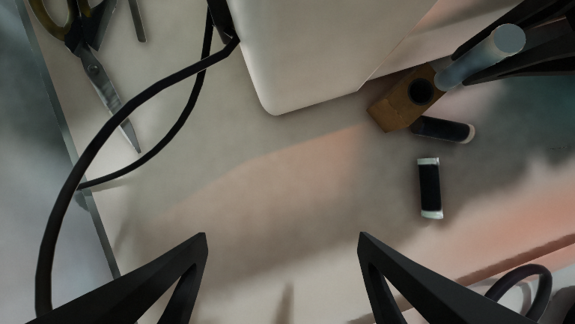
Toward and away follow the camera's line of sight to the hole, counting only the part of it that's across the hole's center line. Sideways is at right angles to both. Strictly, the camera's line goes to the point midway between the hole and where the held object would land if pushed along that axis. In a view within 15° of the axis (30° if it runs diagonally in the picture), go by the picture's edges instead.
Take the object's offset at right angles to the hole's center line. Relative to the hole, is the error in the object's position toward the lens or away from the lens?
Away from the lens
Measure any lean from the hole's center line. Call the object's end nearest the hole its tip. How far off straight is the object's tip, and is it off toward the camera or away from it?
5°, away from the camera
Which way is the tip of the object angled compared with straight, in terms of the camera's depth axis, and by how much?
Away from the camera, 5°
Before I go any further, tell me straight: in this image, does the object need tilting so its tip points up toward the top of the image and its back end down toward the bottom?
Yes
